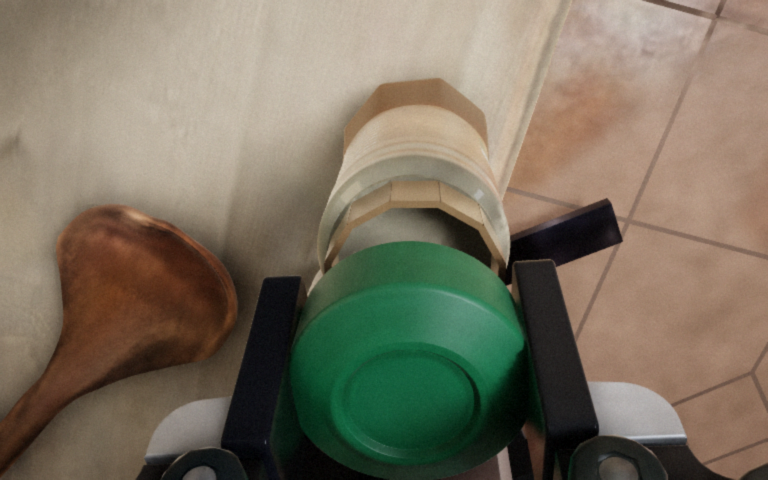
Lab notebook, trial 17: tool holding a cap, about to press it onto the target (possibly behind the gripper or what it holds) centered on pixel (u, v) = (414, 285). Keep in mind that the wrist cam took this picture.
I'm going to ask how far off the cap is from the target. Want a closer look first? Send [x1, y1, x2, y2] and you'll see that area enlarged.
[290, 130, 640, 480]
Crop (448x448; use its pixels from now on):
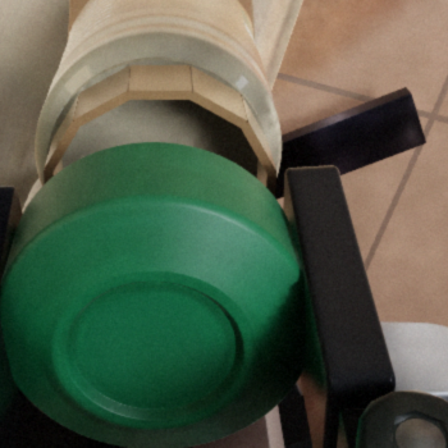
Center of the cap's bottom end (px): (153, 266)
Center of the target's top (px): (159, 198)
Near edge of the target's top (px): (160, 88)
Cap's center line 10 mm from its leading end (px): (153, 310)
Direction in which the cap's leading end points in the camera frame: [0.03, -0.46, 0.89]
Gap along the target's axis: 8 mm
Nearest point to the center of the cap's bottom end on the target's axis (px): (159, 224)
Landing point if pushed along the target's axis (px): (153, 238)
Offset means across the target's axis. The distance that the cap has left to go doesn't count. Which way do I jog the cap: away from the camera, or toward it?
toward
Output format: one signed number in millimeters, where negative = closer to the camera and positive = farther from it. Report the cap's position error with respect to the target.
7
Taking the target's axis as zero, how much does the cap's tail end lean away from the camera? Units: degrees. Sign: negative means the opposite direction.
4
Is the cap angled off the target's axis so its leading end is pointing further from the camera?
No
